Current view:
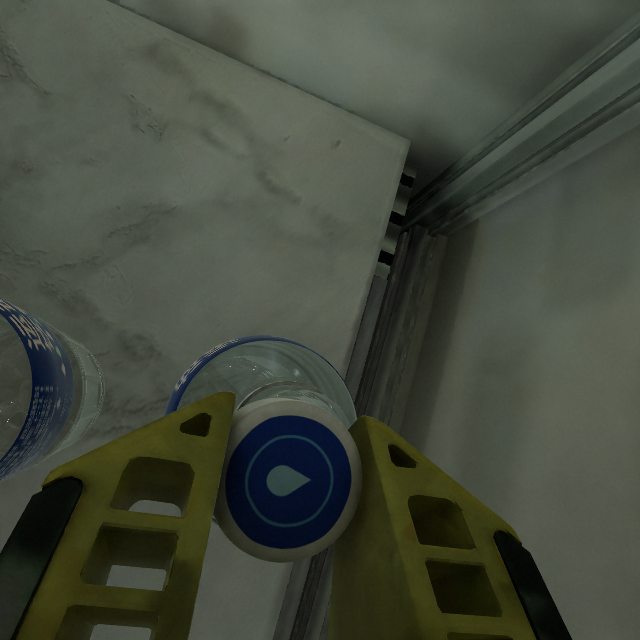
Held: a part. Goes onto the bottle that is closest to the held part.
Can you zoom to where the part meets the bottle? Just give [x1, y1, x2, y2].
[50, 340, 350, 640]
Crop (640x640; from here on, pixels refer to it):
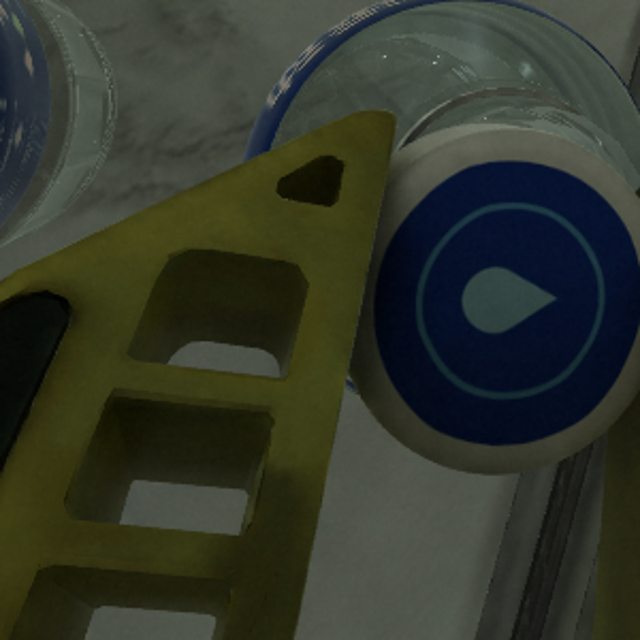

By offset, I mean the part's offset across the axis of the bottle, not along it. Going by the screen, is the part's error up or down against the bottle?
The error is down on the screen.
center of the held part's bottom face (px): [481, 275]
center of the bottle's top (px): [535, 229]
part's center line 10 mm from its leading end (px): [500, 290]
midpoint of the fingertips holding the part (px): [505, 155]
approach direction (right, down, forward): [-0.27, 0.14, 0.95]
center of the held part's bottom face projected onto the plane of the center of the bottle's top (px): [479, 272]
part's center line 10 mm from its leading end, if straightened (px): [501, 290]
